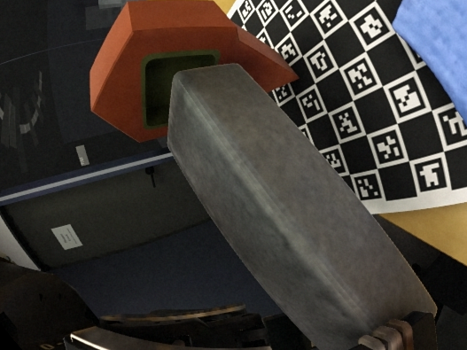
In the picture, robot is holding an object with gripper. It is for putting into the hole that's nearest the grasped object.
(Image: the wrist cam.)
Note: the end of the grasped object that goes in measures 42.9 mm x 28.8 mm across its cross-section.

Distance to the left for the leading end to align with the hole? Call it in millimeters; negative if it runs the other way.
6.5
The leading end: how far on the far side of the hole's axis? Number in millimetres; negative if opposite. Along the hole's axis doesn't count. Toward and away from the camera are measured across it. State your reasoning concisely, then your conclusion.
Leading end at (197, 104), hole at (177, 93)
Gap along the axis ≈ 14.8 mm
Pushed straight in, it lands at (186, 80)
Its miss has a component of 8.0 px nearer to the camera
Scale that way ≈ 1.38 px/mm
Offset = 8.0 / 1.38 = 5.8 mm
Answer: -5.8
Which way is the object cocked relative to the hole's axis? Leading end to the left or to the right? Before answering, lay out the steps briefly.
Leading end at (197, 104)
50 mm back along its center line: (271, 205)
If it were straight, that would be at (253, 216)
The difference has a component of 20.3 px to the right
At about 2.93 px/mm, that's 20.3 / 2.93 = 6.9 mm
Its back end leans asin(6.9 / 50) = 8° that way, so its leading end points to the left
Answer: Left
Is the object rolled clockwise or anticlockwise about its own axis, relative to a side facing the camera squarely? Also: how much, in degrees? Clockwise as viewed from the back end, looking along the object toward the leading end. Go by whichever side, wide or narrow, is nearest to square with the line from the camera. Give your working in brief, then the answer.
Across its leading end, its midline runs from (167, 112) to (223, 97)
Square to the camera, that would run from (171, 123) to (224, 86)
So it's rolled about 32° clockwise
Answer: 32° clockwise
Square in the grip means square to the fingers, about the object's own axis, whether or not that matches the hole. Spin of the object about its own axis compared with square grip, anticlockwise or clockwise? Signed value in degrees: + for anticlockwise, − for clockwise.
-17
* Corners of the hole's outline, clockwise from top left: (145, 60), (217, 53), (198, 116), (146, 128)
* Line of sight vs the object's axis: 54°
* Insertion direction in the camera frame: [-0.47, -0.81, 0.35]
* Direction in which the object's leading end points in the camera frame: [-0.59, -0.74, 0.34]
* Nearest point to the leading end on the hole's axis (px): (186, 117)
